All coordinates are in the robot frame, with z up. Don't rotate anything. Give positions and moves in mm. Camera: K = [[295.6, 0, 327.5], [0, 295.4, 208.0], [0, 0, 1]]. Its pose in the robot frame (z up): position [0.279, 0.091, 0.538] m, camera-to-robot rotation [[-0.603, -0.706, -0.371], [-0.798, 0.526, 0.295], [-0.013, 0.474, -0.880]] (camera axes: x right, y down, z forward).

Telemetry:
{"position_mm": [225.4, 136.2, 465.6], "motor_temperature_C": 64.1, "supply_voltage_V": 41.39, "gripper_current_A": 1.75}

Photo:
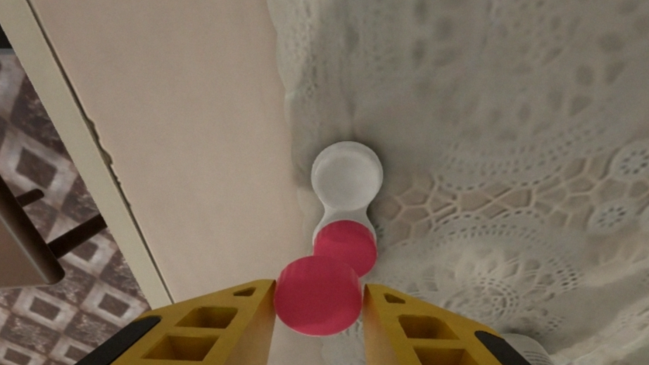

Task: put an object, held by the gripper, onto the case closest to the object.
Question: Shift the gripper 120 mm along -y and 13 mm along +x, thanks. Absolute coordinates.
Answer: [238.4, 16.2, 465.6]

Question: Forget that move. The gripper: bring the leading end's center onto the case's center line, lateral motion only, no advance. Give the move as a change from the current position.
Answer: [12.7, -22.6, 0.0]
